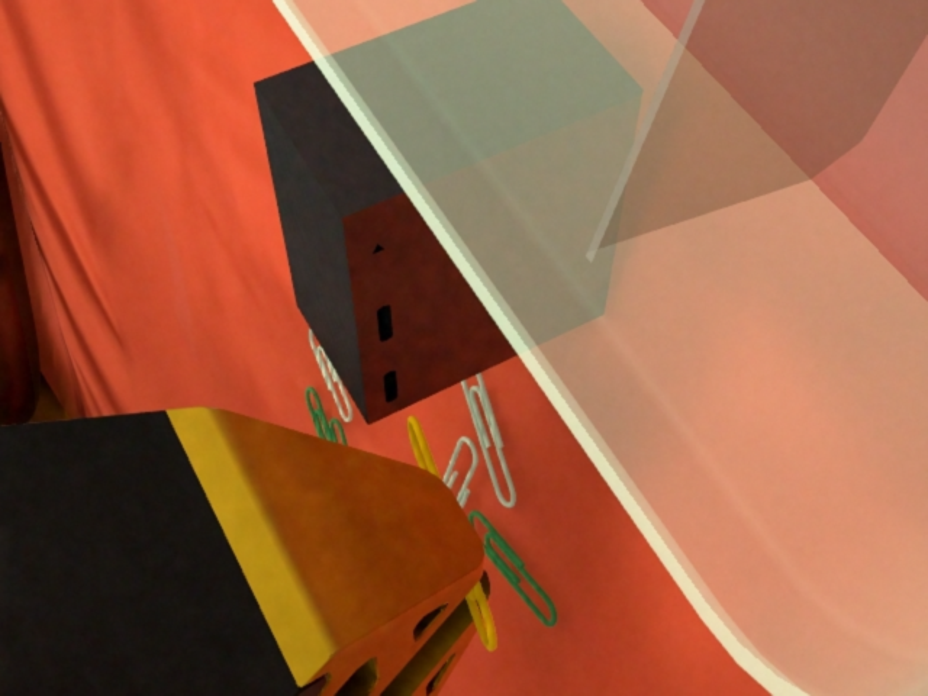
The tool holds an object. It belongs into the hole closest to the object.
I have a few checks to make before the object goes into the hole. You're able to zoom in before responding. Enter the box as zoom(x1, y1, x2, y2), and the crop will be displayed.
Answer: zoom(220, 230, 500, 510)
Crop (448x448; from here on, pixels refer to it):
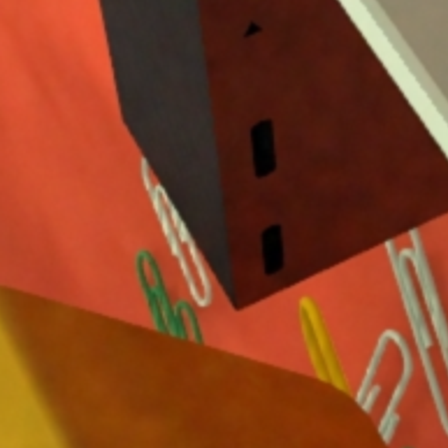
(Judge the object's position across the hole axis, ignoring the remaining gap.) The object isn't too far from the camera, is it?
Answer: No, it isn't.
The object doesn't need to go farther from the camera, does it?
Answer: Yes, it does.
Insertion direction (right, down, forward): [-0.49, -0.72, 0.49]
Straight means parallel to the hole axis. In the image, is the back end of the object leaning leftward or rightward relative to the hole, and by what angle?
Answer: Leftward, 10°
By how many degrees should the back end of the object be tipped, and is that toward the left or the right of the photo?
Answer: 10°, toward the right.
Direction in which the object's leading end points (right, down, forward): [-0.33, -0.79, 0.52]
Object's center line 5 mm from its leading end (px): [321, 349]
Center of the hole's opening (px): [263, 149]
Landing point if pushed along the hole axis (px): [220, 168]
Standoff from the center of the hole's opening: 16.5 mm
